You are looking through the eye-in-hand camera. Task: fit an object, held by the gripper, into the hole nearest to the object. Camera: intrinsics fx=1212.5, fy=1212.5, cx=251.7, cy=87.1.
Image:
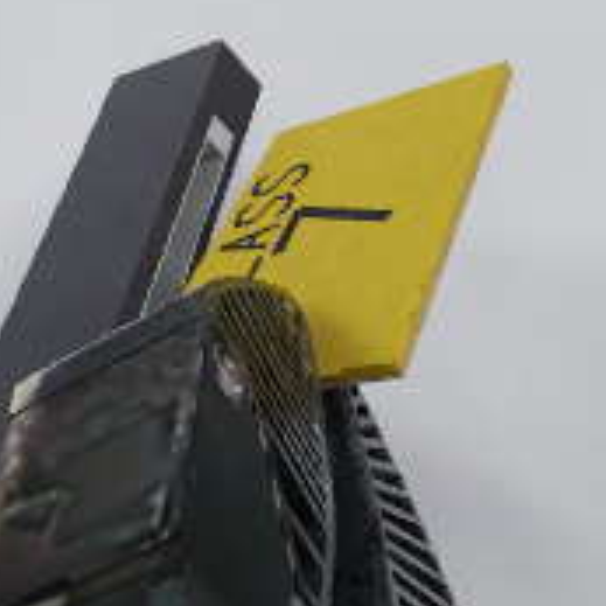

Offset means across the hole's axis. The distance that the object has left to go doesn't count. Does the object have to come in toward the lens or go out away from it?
in

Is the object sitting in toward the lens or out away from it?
out

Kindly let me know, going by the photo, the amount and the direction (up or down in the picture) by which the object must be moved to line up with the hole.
Down, 6 mm

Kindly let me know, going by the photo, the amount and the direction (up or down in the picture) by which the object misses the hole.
Up, 6 mm

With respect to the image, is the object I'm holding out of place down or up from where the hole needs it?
up

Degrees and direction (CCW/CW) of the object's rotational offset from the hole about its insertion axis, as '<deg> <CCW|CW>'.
13 CW
